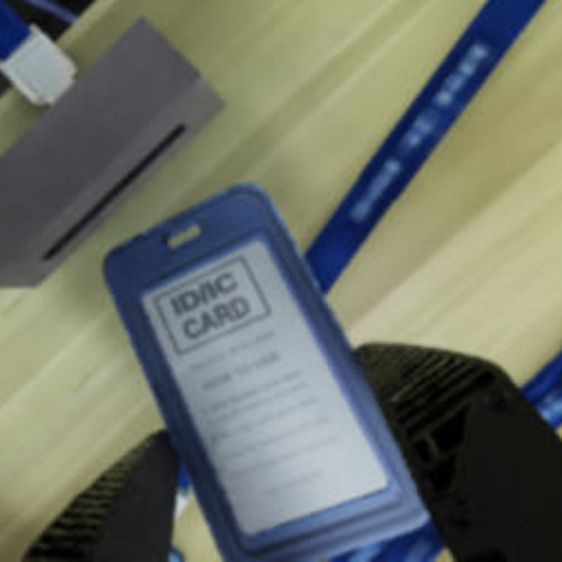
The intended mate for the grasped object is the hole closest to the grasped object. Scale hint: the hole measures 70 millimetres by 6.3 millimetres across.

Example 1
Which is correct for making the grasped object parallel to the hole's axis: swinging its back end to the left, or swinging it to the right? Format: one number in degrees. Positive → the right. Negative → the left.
11
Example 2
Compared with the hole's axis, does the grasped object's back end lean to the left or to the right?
Left
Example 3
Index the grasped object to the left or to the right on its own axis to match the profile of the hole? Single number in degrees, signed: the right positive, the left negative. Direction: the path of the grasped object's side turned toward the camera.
1
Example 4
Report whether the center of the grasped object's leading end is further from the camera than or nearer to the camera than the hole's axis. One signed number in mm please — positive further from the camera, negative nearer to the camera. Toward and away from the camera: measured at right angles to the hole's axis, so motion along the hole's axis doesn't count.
14
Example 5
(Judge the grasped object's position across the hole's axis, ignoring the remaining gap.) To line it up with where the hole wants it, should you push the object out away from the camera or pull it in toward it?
Pull in
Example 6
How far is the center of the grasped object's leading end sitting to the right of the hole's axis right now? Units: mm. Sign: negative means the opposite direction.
13
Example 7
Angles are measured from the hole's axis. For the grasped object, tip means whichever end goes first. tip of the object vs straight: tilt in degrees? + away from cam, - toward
-17°
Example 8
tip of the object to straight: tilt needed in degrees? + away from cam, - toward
+17°
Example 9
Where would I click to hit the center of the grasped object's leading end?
(174, 216)
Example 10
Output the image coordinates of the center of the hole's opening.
(113, 193)
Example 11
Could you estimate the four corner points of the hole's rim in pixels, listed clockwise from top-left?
(38, 259), (181, 122), (188, 127), (49, 260)
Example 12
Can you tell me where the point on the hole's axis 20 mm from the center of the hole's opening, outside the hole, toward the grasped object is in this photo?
(144, 238)
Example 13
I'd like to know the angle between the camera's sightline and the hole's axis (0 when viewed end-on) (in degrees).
63 degrees
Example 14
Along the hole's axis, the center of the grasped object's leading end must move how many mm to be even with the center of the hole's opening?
15 mm
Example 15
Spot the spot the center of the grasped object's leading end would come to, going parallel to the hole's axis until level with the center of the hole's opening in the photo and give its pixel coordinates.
(150, 186)
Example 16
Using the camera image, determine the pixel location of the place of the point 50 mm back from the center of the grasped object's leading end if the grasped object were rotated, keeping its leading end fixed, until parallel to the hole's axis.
(267, 339)
